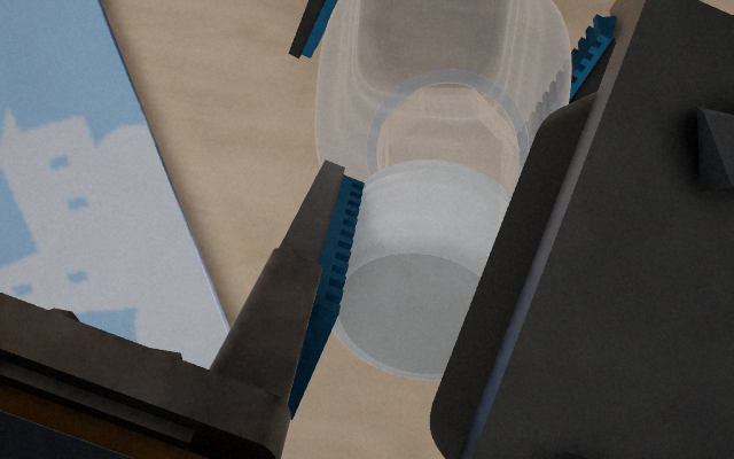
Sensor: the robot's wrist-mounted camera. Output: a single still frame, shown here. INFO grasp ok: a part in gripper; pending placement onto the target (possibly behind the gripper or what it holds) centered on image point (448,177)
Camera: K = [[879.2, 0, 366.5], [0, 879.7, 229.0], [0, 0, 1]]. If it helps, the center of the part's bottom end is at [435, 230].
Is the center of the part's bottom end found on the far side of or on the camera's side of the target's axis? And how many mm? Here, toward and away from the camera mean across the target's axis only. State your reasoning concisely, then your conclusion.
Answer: Leading end at [435, 230], target at [448, 177]
Gap along the axis ≈ 10.5 mm
Pushed straight on, it lands at [434, 209]
Its miss has a component of 30.7 px away from the camera
Scale that way ≈ 5.14 px/mm
Offset = 30.7 / 5.14 = 6.0 mm
=> 6.0 mm to the far side
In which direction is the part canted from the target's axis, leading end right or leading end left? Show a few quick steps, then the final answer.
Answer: Leading end at [435, 230]
20 mm back along its center line: [421, 309]
If it were straight, that would be at [438, 277]
The difference has a component of 20.0 px left
At about 6.46 px/mm, that's 20.0 / 6.46 = 3.1 mm
Its rear end leans asin(3.1 / 20) = 9° that way, so its leading end points right
=> Right
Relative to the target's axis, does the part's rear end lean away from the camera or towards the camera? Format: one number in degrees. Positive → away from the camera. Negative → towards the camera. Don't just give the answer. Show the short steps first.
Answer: If it were straight, the part would be seen about 21° from end-on
It's seen about 39° from end-on
Its rear end leans 39 - 21 = 18° away from the camera, so its leading end points towards the camera
=> 18
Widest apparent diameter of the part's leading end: 182 px
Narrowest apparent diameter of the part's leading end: 141 px
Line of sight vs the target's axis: 18°
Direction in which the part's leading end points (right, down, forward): [0.17, -0.62, 0.76]
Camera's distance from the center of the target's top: 16.2 cm
